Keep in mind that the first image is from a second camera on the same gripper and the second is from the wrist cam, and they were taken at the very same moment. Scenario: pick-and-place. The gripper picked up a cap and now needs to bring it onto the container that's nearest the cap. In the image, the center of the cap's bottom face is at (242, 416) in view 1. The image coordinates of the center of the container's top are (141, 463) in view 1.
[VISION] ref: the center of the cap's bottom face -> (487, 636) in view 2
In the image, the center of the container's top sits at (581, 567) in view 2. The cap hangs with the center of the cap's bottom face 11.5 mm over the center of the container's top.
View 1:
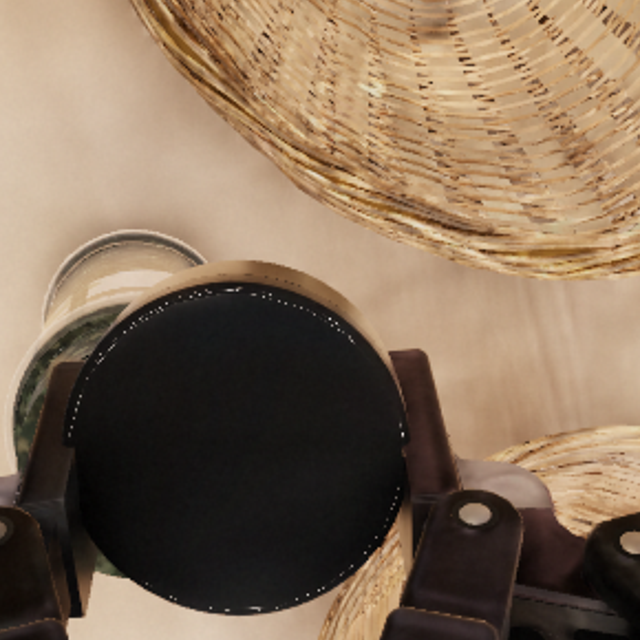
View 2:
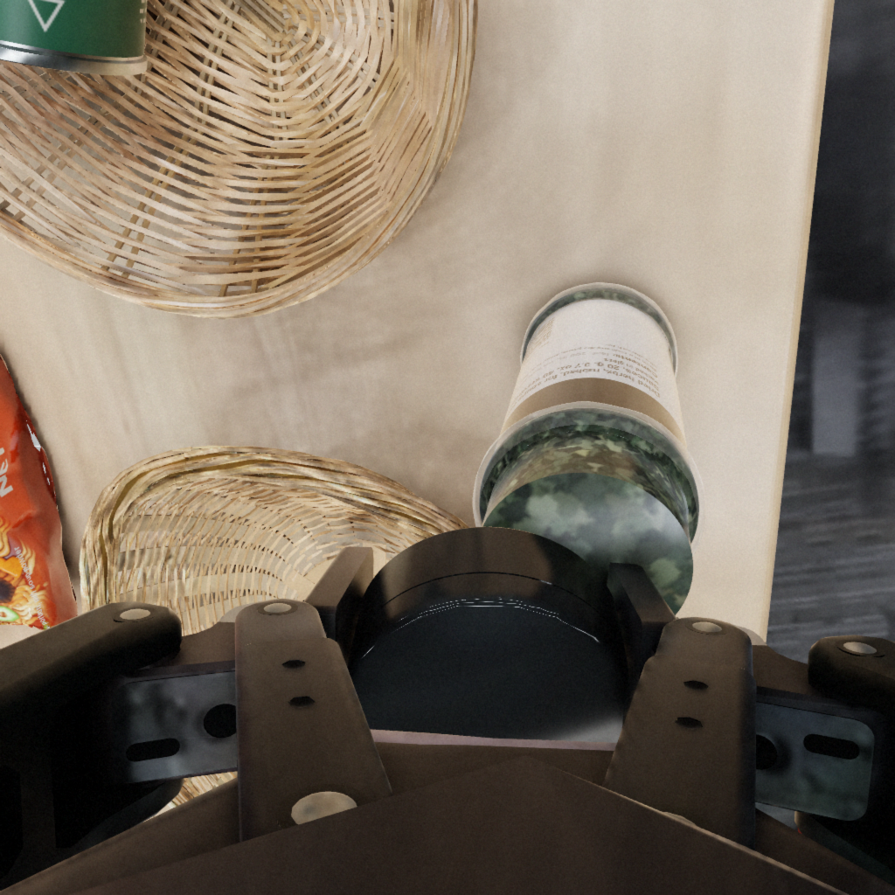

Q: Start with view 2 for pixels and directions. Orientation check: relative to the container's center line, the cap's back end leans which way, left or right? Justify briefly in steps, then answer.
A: Leading end at (487, 636)
10 mm back along its center line: (487, 673)
If it were straight, that would be at (478, 672)
The difference has a component of 8.5 px right
At about 5.62 px/mm, that's 8.5 / 5.62 = 1.5 mm
Its back end leans asin(1.5 / 10) = 9° that way, so its leading end points left
Answer: Right

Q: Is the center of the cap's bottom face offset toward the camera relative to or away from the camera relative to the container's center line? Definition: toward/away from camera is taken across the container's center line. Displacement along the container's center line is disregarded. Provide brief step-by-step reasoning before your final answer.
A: View 2: leading end at (487, 636), container at (581, 567)
View 1: leading end at (242, 416), container at (141, 463)
Let g be the gap along the axis, d the offset away from view 2's camera, and s the offset to the right in view 2
s ≈ -15.6 mm
In view 2 it looks 14.7 mm out along the axis: 0.57 g + 0.82 d + 0.07 s = 14.7
In view 1 it looks -6.6 mm out along the axis: 0.32 g - 0.95 d - 0.03 s = -6.6
Solving: g = 11.5 mm, d = 11.3 mm
Answer: Away

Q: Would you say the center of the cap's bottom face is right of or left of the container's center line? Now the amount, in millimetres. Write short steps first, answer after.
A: Leading end at (487, 636), container at (581, 567)
Gap along the axis ≈ 11.5 mm
Pushed straight on, it lands at (495, 599)
Its miss has a component of 79.6 px left
Scale that way ≈ 5.11 px/mm
Offset = 79.6 / 5.11 = 15.6 mm
Answer: Left, 15.6 mm
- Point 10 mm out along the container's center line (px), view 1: (142, 483)
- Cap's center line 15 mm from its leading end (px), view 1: (236, 446)
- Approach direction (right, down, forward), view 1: [-0.11, -0.20, 0.97]
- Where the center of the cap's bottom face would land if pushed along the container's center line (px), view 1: (235, 396)

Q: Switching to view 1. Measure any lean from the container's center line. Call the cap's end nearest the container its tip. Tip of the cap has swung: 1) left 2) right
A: 2

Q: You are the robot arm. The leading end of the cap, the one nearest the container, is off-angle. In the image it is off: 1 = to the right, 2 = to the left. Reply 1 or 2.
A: 1
